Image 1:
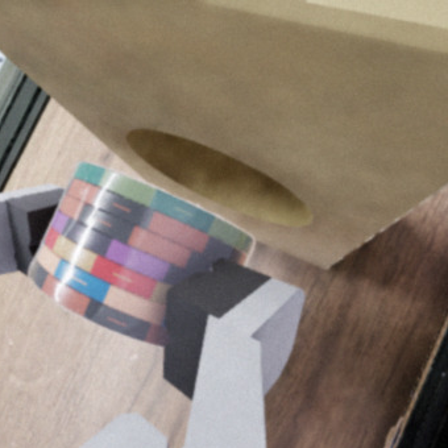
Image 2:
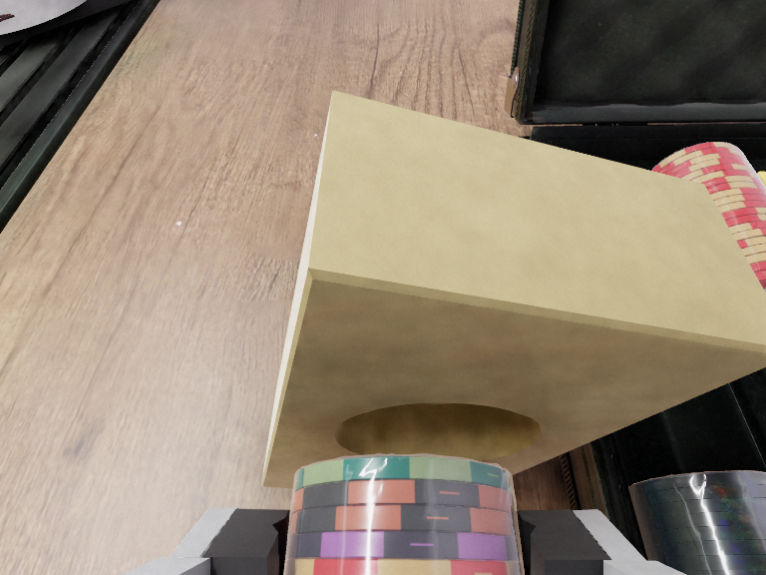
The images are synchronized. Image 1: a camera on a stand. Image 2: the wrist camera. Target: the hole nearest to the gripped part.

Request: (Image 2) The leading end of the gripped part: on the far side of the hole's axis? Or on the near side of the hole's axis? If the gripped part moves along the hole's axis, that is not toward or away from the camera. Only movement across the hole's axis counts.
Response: Near side
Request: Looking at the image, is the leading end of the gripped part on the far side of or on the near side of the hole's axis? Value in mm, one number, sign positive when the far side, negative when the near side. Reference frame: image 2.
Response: -3.6
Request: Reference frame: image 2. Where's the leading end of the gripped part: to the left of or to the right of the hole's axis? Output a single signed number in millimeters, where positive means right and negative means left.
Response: -7.0
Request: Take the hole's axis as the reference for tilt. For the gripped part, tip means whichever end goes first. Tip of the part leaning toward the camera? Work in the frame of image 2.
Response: Yes
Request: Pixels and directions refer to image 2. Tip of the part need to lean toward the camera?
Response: No
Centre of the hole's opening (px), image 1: (216, 183)
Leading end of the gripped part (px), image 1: (169, 201)
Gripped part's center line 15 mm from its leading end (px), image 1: (141, 264)
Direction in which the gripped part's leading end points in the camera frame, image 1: [0.40, -0.92, 0.01]
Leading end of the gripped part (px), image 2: (402, 474)
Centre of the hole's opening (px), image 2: (436, 439)
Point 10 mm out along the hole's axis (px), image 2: (438, 491)
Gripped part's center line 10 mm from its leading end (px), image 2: (403, 533)
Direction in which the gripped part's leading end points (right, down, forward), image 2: [0.01, -0.85, 0.53]
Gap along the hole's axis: 7.6 mm
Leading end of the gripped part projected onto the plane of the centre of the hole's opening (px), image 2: (402, 434)
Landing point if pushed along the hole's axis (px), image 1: (184, 170)
